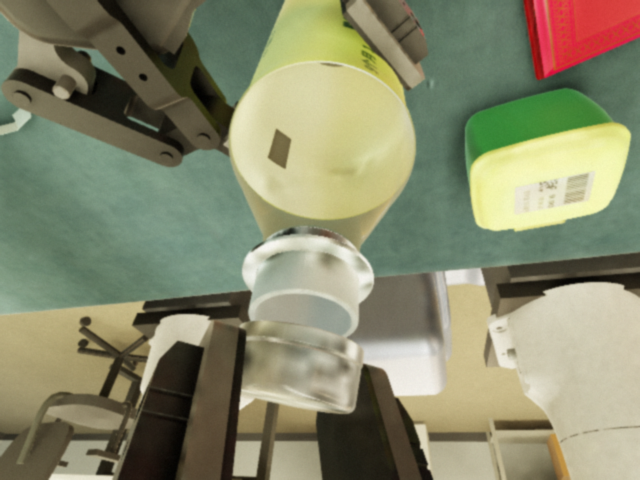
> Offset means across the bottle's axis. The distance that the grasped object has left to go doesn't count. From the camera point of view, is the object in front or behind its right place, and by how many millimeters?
Behind, 1.8 mm

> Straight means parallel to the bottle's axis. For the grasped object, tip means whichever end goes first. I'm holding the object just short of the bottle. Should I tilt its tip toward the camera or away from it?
Away from the camera.

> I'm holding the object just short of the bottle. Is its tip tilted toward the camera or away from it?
Toward the camera.

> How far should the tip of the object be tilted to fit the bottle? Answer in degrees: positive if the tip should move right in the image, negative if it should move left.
-6°
